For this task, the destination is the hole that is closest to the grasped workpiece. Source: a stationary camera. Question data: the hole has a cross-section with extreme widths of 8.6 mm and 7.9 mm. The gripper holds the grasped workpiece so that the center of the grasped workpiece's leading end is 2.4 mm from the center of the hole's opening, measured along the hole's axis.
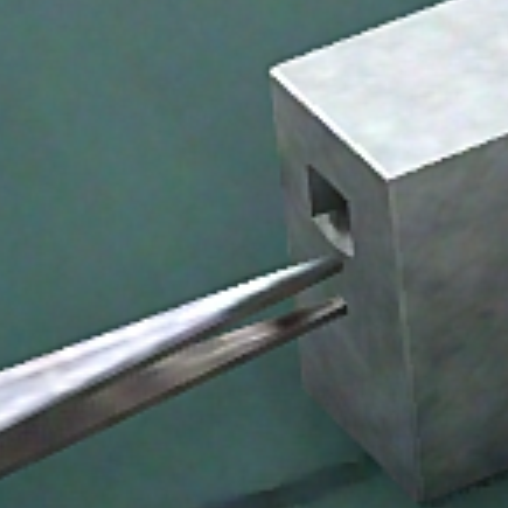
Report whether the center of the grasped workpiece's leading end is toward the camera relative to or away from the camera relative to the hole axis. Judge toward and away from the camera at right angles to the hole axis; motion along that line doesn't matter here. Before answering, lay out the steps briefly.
Leading end at (342, 282), hole at (330, 212)
Gap along the axis ≈ 2.4 mm
Pushed straight in, it lands at (362, 274)
Its miss has a component of 7.4 px toward the camera
Scale that way ≈ 3.63 px/mm
Offset = 7.4 / 3.63 = 2.0 mm
Answer: toward

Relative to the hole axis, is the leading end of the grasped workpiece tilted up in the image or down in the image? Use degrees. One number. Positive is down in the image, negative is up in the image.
-1

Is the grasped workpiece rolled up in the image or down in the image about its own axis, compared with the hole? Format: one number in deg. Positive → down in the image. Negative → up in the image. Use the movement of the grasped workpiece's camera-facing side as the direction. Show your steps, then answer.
Across its leading end, its midline runs from (338, 257) to (345, 308)
Matched to the hole, that would run from (336, 255) to (347, 310)
So it's rolled about 6° down in the image
Answer: 6

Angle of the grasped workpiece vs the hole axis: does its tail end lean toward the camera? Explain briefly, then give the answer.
Leading end at (342, 282)
30 mm back along its center line: (72, 396)
If it were straight, that would be at (77, 386)
The difference has a component of 9.7 px away from the camera
At about 3.22 px/mm, that's 9.7 / 3.22 = 3.0 mm
Its tail end leans asin(3.0 / 30) = 6° that way, so its leading end points toward the camera
Answer: no
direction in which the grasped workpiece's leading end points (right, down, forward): [0.90, -0.37, 0.22]
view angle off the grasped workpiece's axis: 75 degrees
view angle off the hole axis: 69 degrees
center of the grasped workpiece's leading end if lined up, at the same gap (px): (309, 220)
